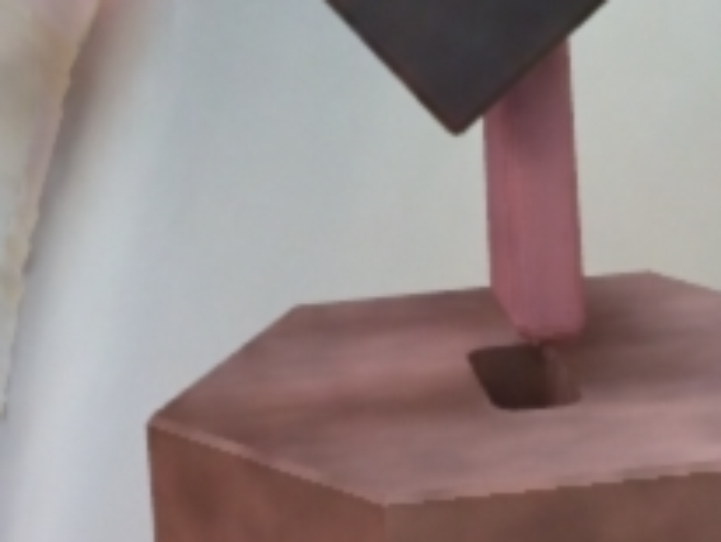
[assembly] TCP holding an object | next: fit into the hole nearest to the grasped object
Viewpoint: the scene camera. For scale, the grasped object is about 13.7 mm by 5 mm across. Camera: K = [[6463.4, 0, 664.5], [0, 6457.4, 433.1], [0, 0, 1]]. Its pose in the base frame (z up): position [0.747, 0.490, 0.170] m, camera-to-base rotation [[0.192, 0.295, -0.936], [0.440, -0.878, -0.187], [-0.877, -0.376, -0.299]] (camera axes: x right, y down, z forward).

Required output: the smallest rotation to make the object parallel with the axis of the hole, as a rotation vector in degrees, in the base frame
[0, 0, -1]
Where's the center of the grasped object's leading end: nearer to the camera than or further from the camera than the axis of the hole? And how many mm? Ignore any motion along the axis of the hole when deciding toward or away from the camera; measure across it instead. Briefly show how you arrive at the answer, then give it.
Leading end at x=538, y=320, hole at x=523, y=376
Gap along the axis ≈ 0.8 mm
Pushed straight in, it lands at x=538, y=330
Its miss has a component of 44.9 px further from the camera
Scale that way ≈ 4.36 px/mm
Offset = 44.9 / 4.36 = 10.3 mm
=> 10.3 mm further
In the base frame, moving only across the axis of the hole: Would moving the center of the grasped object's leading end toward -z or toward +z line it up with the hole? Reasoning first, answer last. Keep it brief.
Move to the right ≈ -1.2 mm, along [0.16, 0.48, -0.86]
Move further from the camera ≈ -10.3 mm, along [-0.99, 0.08, -0.14]
z: -1.2 × -0.86 + -10.3 × -0.14 = 2.5 mm
=> +z
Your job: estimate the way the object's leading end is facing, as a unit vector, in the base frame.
[0.02, -0.87, -0.49]
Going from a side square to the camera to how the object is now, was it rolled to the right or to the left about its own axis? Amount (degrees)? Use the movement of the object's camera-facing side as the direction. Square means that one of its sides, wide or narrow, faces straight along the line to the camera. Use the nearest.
9° right
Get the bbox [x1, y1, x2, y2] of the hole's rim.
[466, 343, 582, 410]
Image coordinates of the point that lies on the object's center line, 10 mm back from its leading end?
x=530, y=179
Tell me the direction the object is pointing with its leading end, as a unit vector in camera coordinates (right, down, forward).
[0.04, 0.96, 0.29]
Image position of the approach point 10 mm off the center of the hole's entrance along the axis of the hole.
x=515, y=233
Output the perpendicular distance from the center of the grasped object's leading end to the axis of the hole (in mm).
10.4
